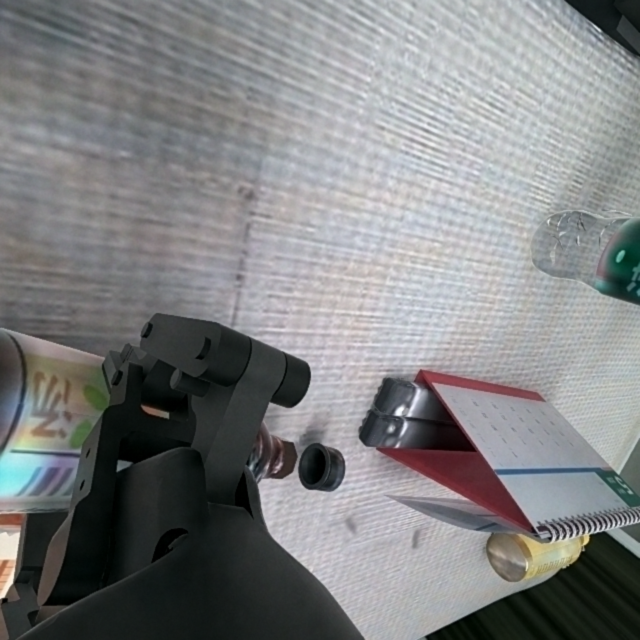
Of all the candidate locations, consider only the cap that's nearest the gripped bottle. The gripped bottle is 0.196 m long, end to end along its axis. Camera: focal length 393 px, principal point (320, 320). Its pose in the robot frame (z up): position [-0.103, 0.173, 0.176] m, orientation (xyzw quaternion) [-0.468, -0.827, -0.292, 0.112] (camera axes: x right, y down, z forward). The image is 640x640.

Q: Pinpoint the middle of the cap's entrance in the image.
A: (313, 465)

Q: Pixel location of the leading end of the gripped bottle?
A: (282, 458)

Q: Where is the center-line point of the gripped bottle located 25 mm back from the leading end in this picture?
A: (254, 454)

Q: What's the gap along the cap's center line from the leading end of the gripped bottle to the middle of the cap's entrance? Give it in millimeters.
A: 29.2 mm

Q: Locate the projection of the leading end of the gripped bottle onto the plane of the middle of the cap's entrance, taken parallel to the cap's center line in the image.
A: (315, 465)

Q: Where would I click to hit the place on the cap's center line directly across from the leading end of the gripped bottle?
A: (280, 458)

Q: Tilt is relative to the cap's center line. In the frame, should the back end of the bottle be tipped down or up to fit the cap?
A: up

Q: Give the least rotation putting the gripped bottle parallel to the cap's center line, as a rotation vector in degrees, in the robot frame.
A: [9, 0, 2]

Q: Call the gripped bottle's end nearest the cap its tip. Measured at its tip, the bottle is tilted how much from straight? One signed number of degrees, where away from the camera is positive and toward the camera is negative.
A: +9°

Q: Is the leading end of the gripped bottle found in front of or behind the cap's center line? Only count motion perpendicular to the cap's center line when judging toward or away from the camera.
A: in front

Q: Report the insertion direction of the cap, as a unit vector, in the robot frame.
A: [-0.01, 1.00, -0.01]

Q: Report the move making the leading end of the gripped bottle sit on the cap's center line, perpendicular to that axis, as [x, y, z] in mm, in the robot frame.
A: [1.4, 0.0, -1.2]

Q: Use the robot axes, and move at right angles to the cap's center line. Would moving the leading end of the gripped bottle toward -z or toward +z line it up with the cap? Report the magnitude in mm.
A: -z, 1.2 mm
